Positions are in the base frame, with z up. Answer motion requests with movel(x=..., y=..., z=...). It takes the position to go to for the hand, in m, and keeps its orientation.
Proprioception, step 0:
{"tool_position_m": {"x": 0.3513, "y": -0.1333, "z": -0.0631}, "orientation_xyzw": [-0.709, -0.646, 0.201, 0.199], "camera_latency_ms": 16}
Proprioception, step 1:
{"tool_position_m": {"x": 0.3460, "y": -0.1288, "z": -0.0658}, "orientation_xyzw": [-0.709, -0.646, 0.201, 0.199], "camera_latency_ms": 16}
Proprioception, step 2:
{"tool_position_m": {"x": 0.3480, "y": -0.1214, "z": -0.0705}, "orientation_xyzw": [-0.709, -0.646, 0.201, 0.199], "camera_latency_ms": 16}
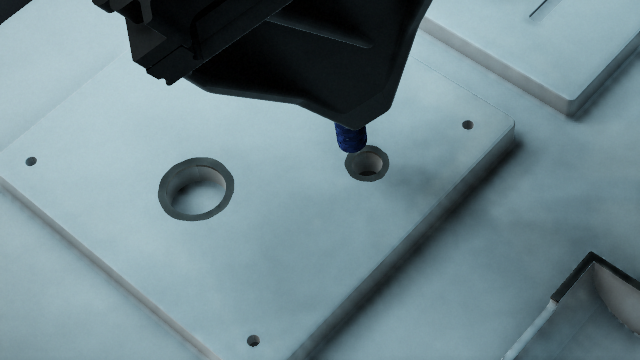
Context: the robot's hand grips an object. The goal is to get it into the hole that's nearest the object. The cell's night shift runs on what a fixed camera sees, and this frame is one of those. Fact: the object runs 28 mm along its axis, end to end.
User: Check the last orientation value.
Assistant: [-0.709, -0.646, 0.201, 0.199]

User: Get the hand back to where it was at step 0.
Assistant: movel(x=0.3513, y=-0.1333, z=-0.0631)

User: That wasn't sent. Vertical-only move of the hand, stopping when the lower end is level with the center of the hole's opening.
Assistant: movel(x=0.3480, y=-0.1214, z=-0.0828)
